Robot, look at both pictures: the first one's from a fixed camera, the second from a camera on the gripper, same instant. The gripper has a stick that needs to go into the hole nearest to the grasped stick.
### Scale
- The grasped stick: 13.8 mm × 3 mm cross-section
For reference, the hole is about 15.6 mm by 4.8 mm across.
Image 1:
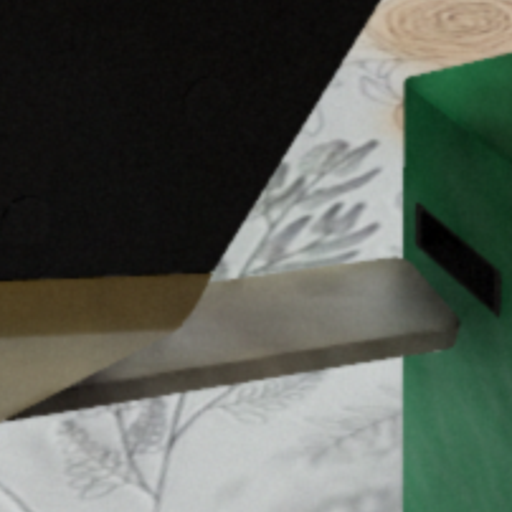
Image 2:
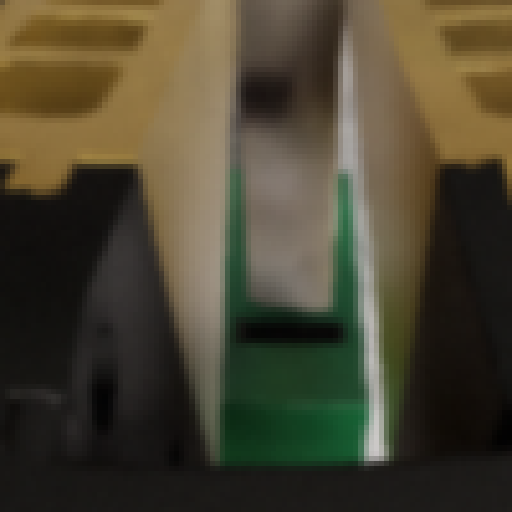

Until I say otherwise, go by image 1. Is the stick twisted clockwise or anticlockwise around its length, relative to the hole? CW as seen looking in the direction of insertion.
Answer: clockwise
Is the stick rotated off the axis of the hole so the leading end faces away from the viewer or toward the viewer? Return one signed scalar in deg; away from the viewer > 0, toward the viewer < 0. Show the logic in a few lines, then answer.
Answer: If it were straight, the stick would be seen about 64° from end-on
It's seen about 59° from end-on
Its tail end leans 64 - 59 = 5° toward the viewer, so its leading end points away from the viewer
So: 5
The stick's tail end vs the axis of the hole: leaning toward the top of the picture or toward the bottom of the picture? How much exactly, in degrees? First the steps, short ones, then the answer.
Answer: Leading end at [433, 300]
30 mm back along its center line: [183, 337]
If it were straight, that would be at [181, 371]
The difference has a component of 32.2 px toward the top of the picture
At about 9.79 px/mm, that's 32.2 / 9.79 = 3.3 mm
Its tail end leans asin(3.3 / 30) = 6° that way, so its leading end points toward the bottom of the picture
So: up, 6°
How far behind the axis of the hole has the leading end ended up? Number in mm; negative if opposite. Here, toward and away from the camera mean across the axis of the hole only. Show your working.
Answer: Image 1: leading end at [433, 300], hole at [457, 258]
Image 2: leading end at [290, 302], hole at [289, 332]
Let g be the gap along the axis, d the offset away from image 1's camera, and s the offset downward in image 1
s ≈ 3.6 mm
In image 1 it looks 3.6 mm out along the axis: 0.89 g + 0.45 d = 3.6
In image 2 it looks 0.0 mm across the axis (right is positive): 0.83 d - 0.56 s = 0.0
Solving: g = 2.8 mm, d = 2.4 mm
So: 2.4
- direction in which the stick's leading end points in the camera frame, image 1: [0.86, -0.17, 0.48]
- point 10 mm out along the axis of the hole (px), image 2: [290, 290]
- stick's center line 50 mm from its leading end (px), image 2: [289, 73]
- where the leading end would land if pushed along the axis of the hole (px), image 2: [290, 314]
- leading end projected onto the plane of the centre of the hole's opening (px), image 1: [456, 293]
